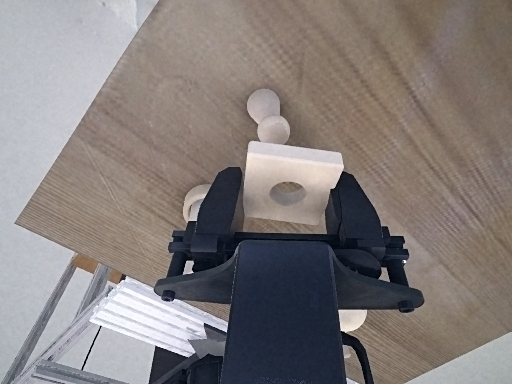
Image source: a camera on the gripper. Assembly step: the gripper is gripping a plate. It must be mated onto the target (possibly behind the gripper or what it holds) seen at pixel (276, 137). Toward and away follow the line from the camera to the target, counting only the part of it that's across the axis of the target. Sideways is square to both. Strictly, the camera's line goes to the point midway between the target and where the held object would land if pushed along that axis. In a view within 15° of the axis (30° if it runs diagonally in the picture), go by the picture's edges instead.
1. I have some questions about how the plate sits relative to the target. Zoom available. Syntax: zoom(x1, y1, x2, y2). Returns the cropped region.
zoom(230, 130, 370, 270)
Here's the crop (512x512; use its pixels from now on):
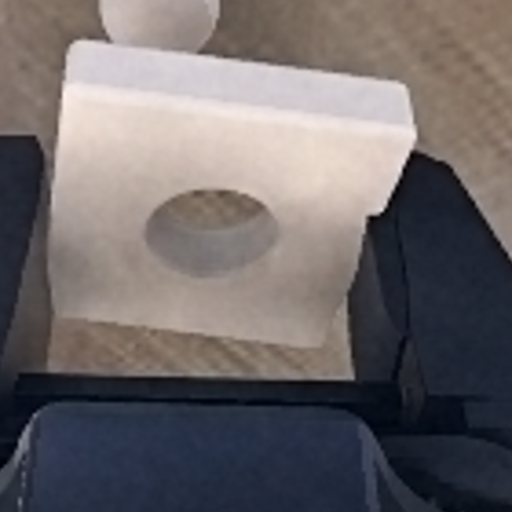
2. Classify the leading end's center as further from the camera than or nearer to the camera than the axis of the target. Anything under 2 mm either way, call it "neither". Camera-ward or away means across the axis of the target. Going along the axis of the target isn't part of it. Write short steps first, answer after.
Leading end at (208, 181), target at (168, 27)
Gap along the axis ≈ 32.2 mm
Pushed straight on, it lands at (172, 81)
Its miss has a component of 51.2 px further from the camera
Scale that way ≈ 5.54 px/mm
Offset = 51.2 / 5.54 = 9.2 mm
Final answer: further
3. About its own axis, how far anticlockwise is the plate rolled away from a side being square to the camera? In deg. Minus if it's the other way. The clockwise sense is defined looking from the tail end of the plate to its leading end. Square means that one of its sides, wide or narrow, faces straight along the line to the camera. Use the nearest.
-10
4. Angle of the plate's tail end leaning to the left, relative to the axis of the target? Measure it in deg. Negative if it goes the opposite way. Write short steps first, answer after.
Leading end at (208, 181)
10 mm back along its center line: (208, 234)
If it were straight, that would be at (223, 220)
The difference has a component of 18.6 px to the left
At about 7.51 px/mm, that's 18.6 / 7.51 = 2.5 mm
Its tail end leans asin(2.5 / 10) = 14° that way, so its leading end points to the right
Final answer: 14
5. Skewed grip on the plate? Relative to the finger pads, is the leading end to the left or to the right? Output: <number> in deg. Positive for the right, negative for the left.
0
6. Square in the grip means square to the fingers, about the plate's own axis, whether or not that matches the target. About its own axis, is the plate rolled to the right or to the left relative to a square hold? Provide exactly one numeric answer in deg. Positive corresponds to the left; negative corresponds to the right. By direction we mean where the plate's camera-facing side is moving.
-9
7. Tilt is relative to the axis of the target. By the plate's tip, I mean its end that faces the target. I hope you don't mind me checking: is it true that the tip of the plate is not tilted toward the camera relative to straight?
No
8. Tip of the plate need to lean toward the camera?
No
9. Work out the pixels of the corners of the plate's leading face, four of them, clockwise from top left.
(70, 32), (412, 75), (318, 298), (45, 266)
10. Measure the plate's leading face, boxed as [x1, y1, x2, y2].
[45, 32, 412, 298]
